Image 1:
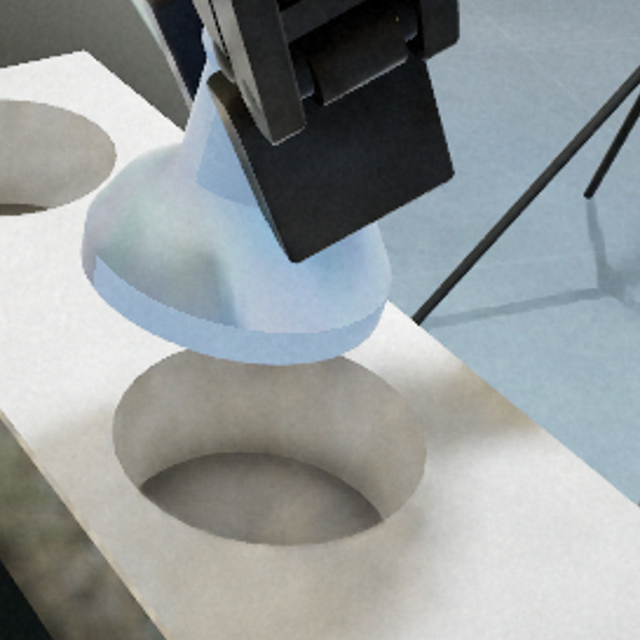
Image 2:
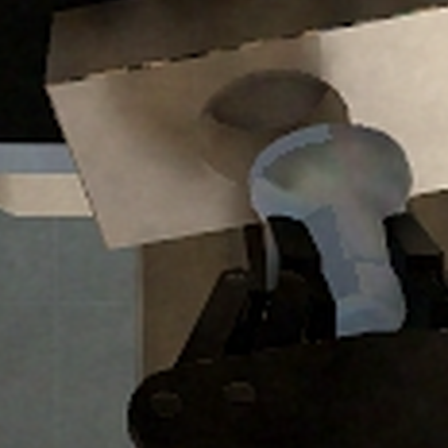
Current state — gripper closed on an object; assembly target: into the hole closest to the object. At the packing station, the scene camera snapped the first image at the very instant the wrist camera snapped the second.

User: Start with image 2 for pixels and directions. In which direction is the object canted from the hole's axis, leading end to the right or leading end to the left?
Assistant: right
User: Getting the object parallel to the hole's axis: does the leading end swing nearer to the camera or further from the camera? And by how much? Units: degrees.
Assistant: further, 8.3 degrees
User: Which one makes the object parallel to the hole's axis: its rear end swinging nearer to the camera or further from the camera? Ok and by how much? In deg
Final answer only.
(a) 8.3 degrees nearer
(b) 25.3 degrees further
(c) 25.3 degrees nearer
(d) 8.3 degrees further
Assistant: a
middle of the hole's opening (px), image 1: x=268, y=432
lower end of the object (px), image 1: x=232, y=273
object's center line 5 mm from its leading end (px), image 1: x=242, y=235
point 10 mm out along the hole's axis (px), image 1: x=277, y=366
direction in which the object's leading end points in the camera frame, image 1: [-0.17, 0.75, 0.64]
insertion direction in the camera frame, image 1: [-0.03, 0.73, 0.69]
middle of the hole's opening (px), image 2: x=272, y=130
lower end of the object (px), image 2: x=328, y=174
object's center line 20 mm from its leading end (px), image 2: x=347, y=259
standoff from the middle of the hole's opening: 17 mm
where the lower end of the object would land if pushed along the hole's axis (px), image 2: x=313, y=122
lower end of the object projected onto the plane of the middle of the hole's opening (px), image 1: x=222, y=386
